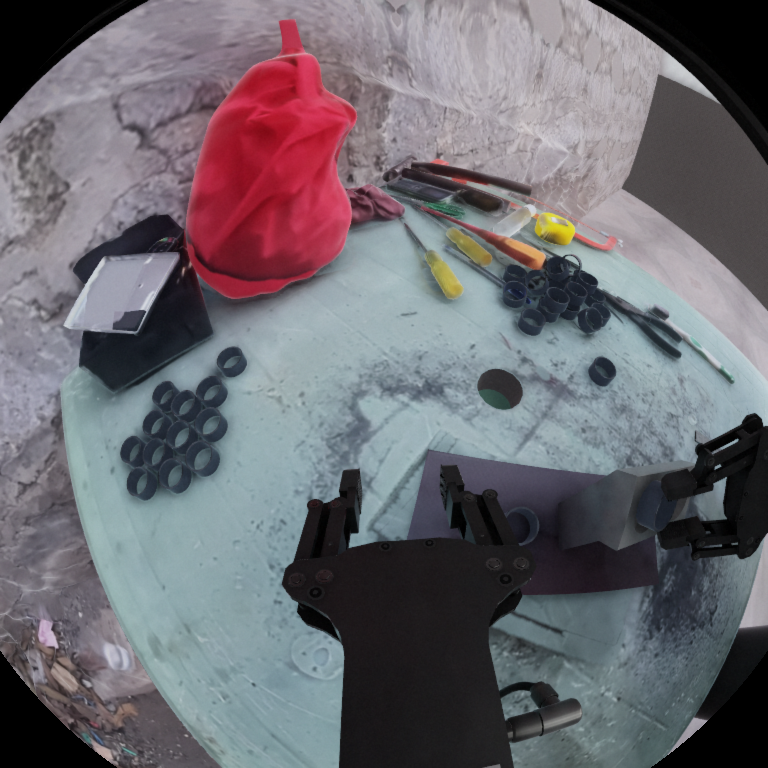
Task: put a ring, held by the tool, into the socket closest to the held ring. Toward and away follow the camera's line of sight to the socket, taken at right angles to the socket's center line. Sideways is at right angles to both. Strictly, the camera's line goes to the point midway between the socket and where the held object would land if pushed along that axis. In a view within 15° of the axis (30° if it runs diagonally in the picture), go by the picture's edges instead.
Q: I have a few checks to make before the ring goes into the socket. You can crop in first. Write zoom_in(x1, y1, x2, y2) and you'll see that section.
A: zoom_in(610, 450, 710, 550)
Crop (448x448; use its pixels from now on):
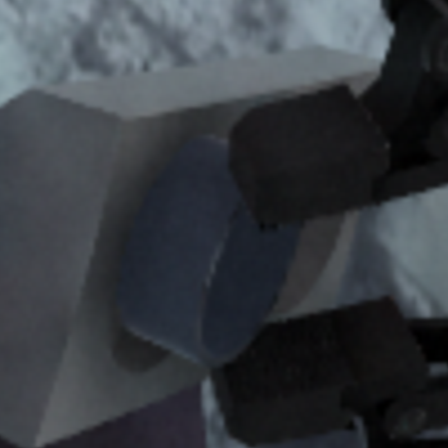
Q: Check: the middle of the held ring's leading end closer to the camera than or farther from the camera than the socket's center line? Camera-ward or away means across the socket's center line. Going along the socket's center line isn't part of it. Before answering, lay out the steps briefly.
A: Leading end at [176, 235], socket at [174, 268]
Gap along the axis ≈ 0.3 mm
Pushed straight in, it lands at [175, 235]
Its miss has a component of 12.0 px closer to the camera
Scale that way ≈ 2.85 px/mm
Offset = 12.0 / 2.85 = 4.2 mm
Answer: closer
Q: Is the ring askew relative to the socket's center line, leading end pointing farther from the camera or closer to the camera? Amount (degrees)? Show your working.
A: Leading end at [176, 235]
10 mm back along its center line: [229, 256]
If it were straight, that would be at [229, 256]
The difference has a component of 0.2 px farther from the camera
At about 2.72 px/mm, that's 0.2 / 2.72 = 0.1 mm
Its rear end leans asin(0.1 / 10) = 1° that way, so its leading end points closer to the camera
Answer: 1 deg closer
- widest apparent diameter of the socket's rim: 230 px
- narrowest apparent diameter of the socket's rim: 91 px
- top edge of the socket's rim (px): [216, 160]
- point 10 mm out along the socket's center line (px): [226, 289]
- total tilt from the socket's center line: 1 deg
